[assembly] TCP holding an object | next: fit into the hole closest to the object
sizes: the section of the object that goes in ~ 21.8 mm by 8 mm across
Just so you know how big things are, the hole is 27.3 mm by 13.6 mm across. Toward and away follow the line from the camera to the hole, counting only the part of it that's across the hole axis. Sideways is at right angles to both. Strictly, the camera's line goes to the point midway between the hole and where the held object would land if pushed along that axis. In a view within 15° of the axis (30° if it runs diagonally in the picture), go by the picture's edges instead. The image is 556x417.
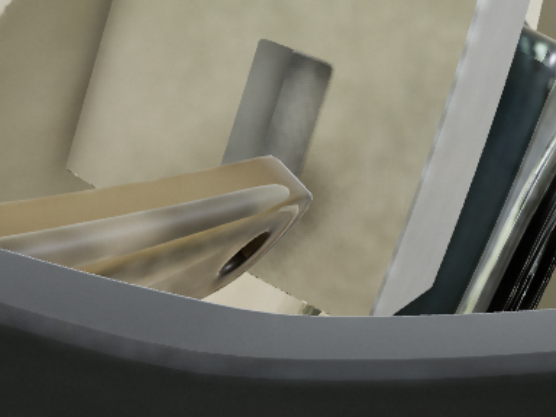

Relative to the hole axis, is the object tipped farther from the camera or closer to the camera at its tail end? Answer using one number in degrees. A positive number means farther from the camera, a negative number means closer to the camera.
-6

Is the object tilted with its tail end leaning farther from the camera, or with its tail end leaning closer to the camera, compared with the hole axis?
Closer

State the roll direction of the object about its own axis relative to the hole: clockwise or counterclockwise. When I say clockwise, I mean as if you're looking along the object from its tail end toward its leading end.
Clockwise

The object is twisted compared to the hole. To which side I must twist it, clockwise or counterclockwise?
Counterclockwise
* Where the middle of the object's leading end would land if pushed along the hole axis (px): [283, 214]
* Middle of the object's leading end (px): [264, 219]
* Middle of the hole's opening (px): [270, 134]

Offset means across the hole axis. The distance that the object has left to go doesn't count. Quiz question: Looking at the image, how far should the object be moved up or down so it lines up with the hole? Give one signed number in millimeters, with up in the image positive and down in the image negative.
+12.6 mm

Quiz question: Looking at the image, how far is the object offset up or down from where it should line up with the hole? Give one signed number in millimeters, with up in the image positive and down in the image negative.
-12.6 mm
